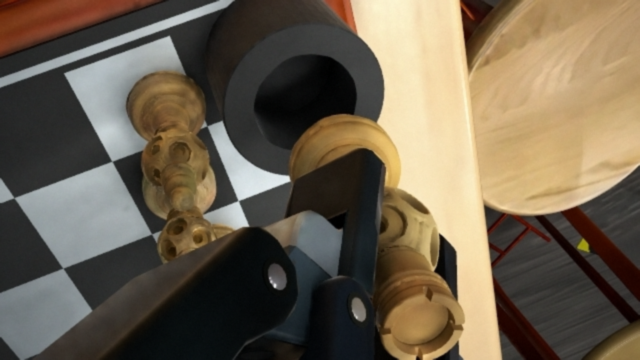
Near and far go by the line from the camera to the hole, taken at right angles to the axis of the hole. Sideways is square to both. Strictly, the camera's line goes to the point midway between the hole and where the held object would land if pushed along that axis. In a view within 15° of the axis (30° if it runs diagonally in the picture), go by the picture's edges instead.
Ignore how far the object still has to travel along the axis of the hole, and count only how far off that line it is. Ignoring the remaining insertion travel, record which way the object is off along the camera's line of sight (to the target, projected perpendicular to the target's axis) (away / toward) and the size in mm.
Away, 2.7 mm
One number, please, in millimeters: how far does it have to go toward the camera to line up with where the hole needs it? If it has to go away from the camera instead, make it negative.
+2.7 mm
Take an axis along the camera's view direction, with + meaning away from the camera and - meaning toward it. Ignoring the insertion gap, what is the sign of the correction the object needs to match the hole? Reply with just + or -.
-
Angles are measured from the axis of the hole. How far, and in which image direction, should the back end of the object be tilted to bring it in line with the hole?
2.1° to the right
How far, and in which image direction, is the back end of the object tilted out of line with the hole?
2.1° to the left
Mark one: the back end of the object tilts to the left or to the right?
left
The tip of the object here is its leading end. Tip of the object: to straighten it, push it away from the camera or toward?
Toward
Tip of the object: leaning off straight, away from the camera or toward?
Away
